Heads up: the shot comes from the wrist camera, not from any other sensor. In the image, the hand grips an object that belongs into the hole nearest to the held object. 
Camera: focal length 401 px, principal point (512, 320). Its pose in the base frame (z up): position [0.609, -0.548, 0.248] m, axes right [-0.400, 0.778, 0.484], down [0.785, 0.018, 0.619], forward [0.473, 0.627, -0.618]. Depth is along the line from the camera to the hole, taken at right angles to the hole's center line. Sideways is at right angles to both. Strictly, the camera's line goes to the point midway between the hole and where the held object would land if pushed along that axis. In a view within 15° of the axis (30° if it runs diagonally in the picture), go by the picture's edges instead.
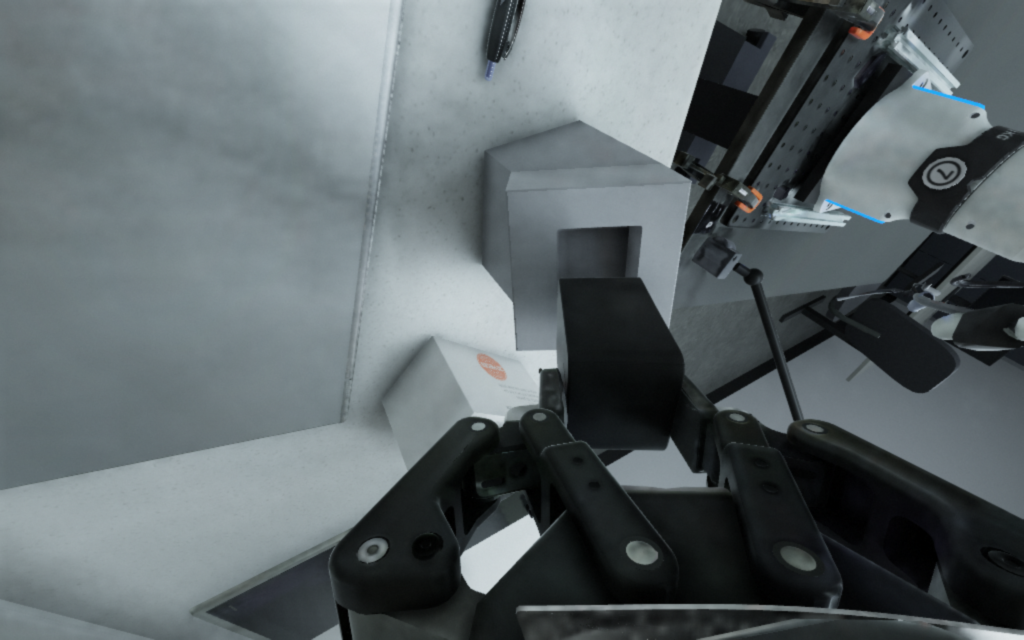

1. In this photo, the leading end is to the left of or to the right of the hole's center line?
left
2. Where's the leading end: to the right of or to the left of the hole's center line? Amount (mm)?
left, 7.4 mm
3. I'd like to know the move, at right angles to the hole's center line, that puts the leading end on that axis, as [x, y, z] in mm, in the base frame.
[-15.1, -3.4, -2.4]
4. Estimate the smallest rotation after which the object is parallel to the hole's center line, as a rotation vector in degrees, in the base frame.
[0, 0, 0]
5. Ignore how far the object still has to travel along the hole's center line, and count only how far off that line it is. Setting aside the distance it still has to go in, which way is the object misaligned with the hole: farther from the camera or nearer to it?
Farther
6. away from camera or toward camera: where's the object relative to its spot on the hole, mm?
away from camera, 13.8 mm
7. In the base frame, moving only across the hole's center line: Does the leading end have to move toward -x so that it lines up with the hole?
yes
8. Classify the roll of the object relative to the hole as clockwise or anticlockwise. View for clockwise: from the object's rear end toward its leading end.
clockwise
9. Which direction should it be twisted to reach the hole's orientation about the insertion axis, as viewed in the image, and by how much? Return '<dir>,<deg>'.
counterclockwise,2
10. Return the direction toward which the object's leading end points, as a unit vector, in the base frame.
[0.00, 0.57, -0.82]
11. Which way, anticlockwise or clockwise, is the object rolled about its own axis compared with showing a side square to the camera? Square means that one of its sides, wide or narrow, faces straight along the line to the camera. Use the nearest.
clockwise
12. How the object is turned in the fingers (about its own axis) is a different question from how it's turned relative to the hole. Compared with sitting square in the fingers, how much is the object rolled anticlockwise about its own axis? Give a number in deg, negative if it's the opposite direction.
0
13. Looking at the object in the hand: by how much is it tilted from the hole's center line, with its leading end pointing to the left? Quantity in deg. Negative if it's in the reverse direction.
0
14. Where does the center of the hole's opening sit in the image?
(597, 273)
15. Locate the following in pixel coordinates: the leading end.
(594, 313)
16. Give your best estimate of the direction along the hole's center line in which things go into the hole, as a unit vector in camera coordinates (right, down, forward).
[0.05, -0.50, 0.87]
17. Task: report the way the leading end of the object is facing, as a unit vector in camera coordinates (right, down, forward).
[0.05, -0.50, 0.86]
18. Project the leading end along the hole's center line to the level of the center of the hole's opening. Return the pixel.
(590, 298)
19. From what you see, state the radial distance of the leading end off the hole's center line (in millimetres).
15.7 mm
